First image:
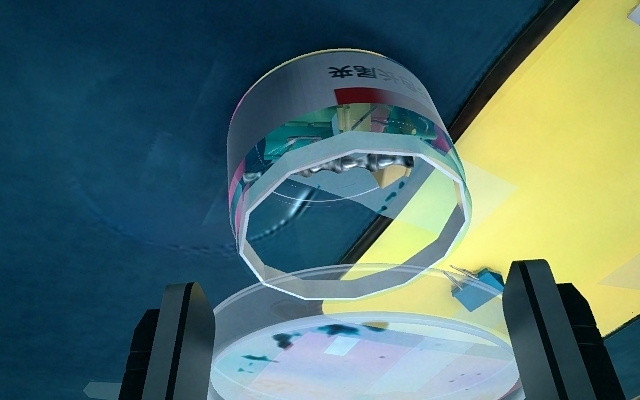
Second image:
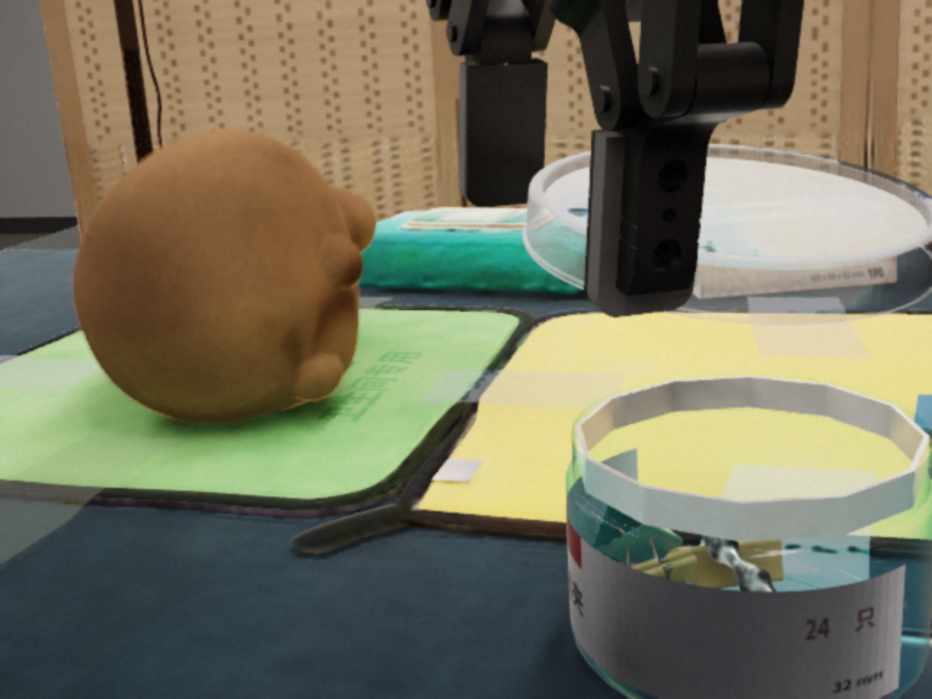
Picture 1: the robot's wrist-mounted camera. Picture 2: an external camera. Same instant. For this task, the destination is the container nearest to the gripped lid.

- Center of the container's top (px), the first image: (356, 236)
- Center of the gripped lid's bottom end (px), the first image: (361, 351)
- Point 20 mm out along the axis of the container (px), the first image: (366, 276)
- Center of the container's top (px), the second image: (744, 430)
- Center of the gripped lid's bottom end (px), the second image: (725, 245)
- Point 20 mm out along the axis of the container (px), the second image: (745, 361)
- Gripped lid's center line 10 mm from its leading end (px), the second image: (729, 207)
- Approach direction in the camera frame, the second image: [0.06, 0.95, 0.29]
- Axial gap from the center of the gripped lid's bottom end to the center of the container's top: 56 mm
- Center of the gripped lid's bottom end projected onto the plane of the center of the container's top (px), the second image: (724, 447)
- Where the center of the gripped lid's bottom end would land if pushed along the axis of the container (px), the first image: (333, 222)
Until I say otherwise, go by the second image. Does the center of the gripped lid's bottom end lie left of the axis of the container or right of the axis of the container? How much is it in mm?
Left, 5 mm
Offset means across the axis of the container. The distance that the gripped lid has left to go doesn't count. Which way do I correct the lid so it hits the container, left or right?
right
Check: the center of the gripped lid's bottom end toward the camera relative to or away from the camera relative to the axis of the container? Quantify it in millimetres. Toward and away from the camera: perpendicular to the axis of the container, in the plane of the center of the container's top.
Toward, 13 mm
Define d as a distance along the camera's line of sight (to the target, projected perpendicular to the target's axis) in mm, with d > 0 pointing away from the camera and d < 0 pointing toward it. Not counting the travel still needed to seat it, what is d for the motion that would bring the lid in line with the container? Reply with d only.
13
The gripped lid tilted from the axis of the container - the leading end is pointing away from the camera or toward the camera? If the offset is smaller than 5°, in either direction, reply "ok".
Away
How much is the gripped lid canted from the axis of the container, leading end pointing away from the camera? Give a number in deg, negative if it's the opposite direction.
+6
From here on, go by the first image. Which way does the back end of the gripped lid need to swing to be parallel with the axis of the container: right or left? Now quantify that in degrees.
Right, 9°
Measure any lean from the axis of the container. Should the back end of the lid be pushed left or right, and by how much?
Right, 9°
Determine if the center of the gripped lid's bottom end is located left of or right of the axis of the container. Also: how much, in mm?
Left, 8 mm
